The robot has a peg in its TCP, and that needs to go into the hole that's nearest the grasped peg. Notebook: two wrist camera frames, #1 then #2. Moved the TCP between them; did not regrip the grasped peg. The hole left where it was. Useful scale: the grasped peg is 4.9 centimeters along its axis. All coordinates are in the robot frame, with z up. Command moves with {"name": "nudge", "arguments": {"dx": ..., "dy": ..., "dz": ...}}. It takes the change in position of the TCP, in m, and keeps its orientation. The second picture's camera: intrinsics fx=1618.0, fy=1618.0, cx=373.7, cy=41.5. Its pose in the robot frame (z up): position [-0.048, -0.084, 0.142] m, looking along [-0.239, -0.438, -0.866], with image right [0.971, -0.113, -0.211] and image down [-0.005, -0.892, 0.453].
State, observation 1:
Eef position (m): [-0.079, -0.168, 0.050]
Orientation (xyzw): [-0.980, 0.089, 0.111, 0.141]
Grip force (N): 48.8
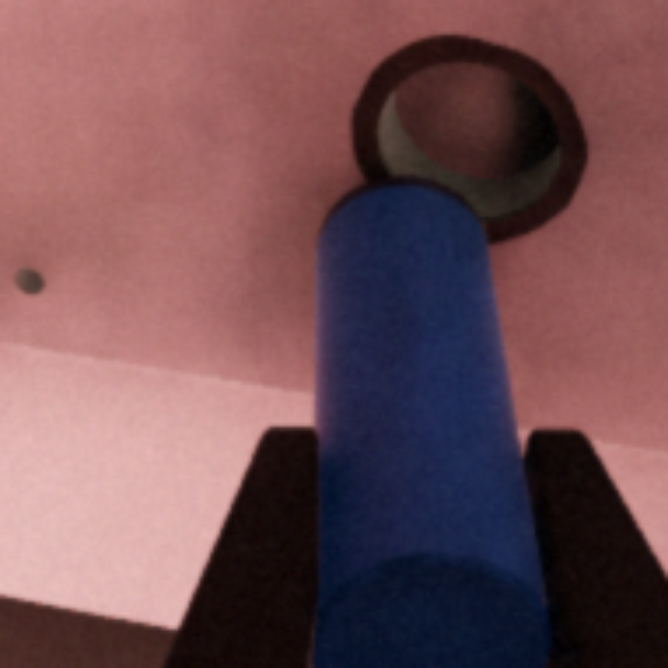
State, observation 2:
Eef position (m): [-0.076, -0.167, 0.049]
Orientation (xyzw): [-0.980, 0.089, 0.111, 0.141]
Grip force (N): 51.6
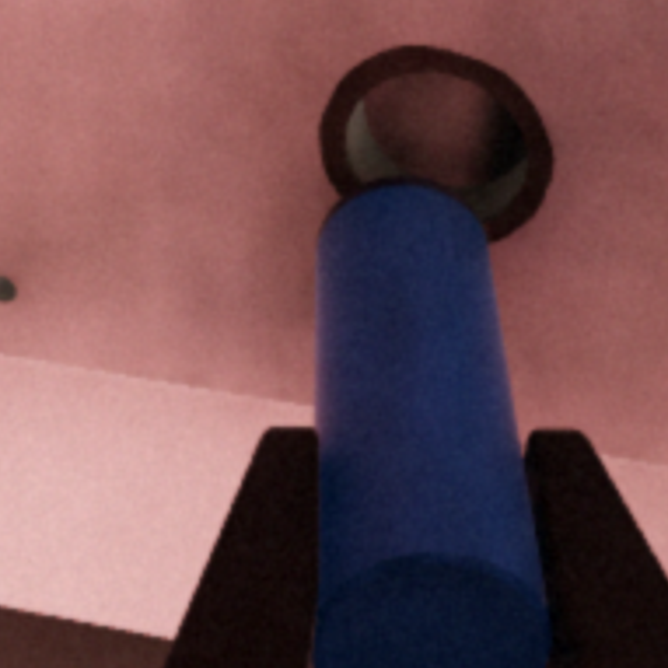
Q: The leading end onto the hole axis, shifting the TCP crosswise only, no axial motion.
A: {"name": "nudge", "arguments": {"dx": 0.003, "dy": 0.008, "dz": 0.000}}

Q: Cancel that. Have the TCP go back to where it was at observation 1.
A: {"name": "nudge", "arguments": {"dx": -0.003, "dy": -0.001, "dz": 0.001}}

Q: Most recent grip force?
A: 51.6 N
